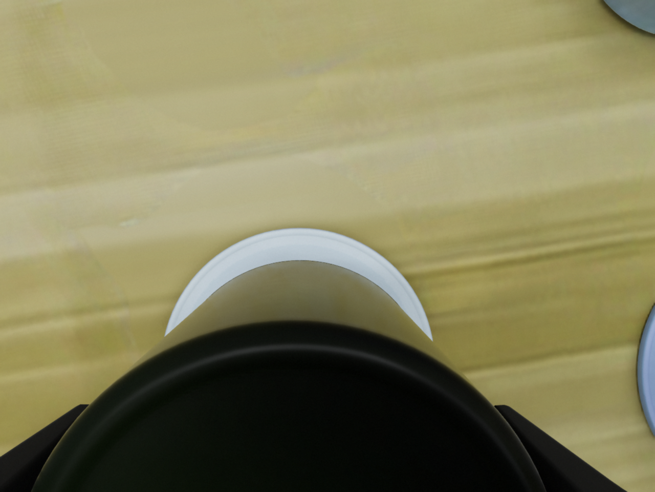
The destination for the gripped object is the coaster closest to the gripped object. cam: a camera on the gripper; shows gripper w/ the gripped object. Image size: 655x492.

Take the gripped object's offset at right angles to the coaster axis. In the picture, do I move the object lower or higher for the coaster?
Move it higher in the picture.
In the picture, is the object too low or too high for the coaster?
It's too low in the picture.
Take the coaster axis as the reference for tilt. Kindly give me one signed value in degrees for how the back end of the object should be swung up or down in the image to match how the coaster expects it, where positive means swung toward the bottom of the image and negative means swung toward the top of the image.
-3°
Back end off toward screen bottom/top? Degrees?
Toward screen bottom, 3°
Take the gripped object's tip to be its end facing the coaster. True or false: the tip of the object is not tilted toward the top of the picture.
False
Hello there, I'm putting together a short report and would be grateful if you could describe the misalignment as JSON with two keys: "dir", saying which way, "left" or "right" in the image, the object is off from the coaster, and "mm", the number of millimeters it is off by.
{"dir": "right", "mm": 0.6}
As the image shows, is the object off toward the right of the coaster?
Yes
